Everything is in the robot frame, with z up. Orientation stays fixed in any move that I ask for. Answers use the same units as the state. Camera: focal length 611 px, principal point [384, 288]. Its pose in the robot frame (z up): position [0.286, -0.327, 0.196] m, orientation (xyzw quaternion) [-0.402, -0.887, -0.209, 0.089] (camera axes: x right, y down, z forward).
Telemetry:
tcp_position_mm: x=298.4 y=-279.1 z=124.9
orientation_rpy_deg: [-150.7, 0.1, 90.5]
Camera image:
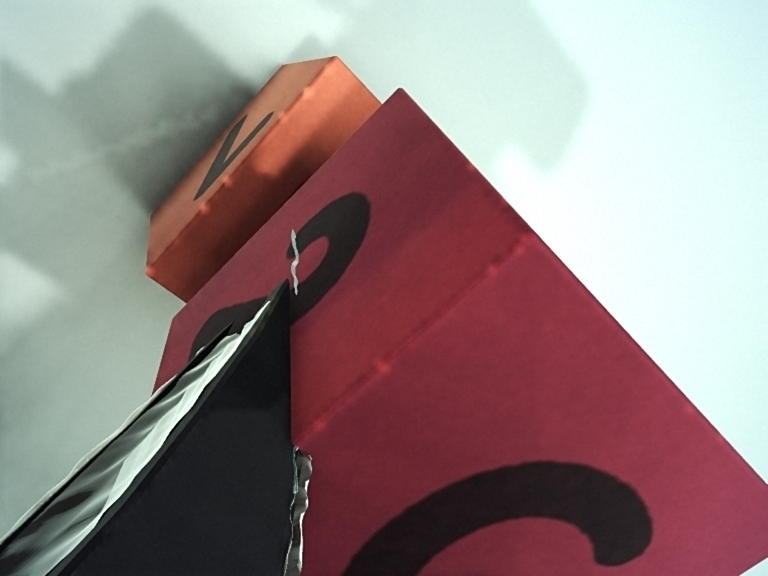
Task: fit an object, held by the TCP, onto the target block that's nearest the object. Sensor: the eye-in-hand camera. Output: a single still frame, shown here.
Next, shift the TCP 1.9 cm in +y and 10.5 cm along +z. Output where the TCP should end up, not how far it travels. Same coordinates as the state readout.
x=298.4 y=-260.1 z=229.9
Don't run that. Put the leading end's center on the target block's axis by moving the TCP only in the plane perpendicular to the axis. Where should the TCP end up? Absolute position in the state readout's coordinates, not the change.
x=297.6 y=-284.6 z=124.9
